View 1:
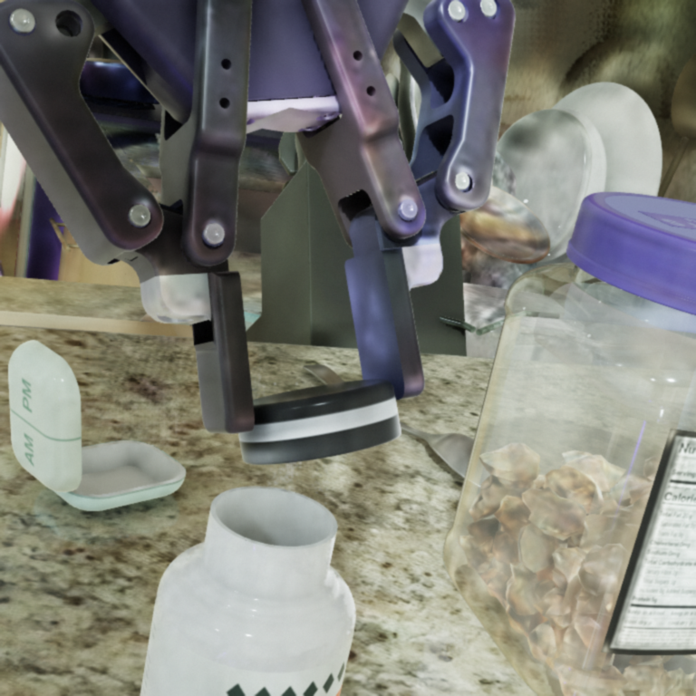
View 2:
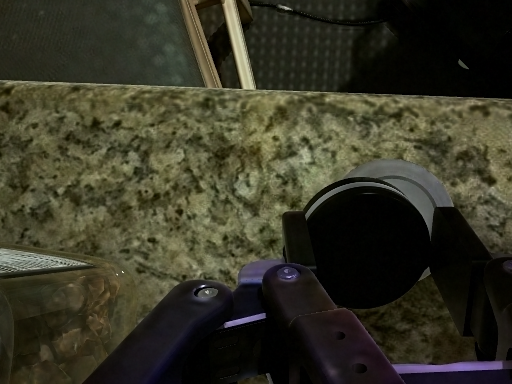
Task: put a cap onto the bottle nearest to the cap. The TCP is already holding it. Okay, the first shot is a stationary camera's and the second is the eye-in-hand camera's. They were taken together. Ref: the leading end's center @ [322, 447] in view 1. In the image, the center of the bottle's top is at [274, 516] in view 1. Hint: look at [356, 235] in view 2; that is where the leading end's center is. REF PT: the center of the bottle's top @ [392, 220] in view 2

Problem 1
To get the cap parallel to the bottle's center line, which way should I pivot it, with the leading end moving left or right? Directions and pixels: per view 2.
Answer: right
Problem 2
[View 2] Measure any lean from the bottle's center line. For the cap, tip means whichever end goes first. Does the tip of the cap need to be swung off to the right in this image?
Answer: Yes.
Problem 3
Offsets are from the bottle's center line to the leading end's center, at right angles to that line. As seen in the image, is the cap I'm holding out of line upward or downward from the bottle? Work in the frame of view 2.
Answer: downward
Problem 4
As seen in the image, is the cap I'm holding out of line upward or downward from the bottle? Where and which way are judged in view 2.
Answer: downward
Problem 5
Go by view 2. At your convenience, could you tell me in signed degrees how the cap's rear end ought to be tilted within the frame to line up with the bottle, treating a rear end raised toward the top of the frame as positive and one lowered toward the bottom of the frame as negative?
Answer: +23°
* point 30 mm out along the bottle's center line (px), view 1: [296, 404]
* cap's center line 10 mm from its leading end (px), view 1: [315, 408]
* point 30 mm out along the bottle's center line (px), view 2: [398, 217]
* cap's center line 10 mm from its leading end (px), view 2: [363, 248]
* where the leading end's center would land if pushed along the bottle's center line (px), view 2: [357, 235]
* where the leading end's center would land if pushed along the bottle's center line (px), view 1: [311, 504]
